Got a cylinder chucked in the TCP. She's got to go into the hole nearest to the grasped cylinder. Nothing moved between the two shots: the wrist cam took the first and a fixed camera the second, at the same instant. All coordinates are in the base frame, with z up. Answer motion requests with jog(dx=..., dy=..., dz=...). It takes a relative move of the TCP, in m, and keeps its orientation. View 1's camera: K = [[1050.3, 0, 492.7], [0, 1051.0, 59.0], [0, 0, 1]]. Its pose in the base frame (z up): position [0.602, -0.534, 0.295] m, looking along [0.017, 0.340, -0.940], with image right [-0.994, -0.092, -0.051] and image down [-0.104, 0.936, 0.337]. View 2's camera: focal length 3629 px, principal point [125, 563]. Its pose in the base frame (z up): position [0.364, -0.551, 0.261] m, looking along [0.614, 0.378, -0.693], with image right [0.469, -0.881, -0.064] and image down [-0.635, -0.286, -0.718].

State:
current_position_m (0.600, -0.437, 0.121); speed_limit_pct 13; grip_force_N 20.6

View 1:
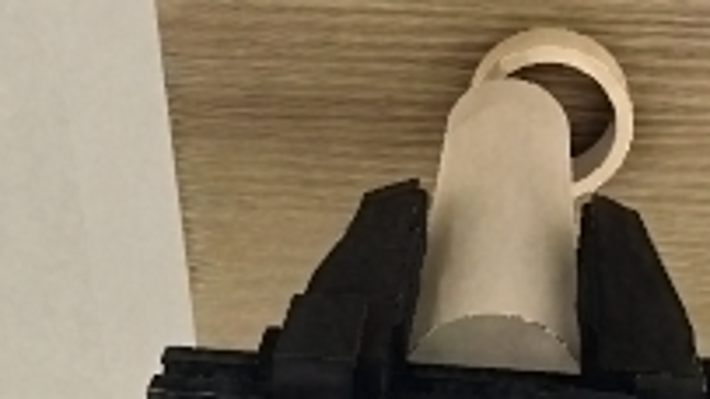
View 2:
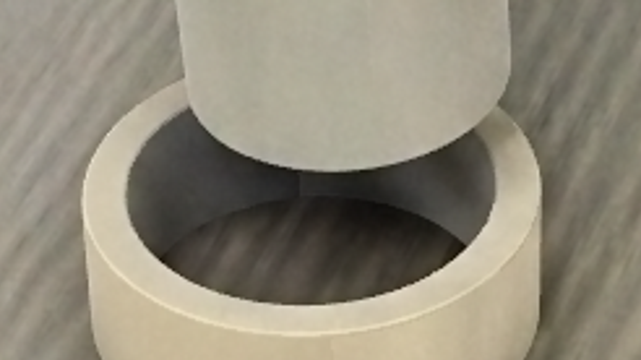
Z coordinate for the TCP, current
0.121 m
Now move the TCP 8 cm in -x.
jog(dx=-0.080, dy=0.000, dz=0.000)
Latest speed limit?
13%
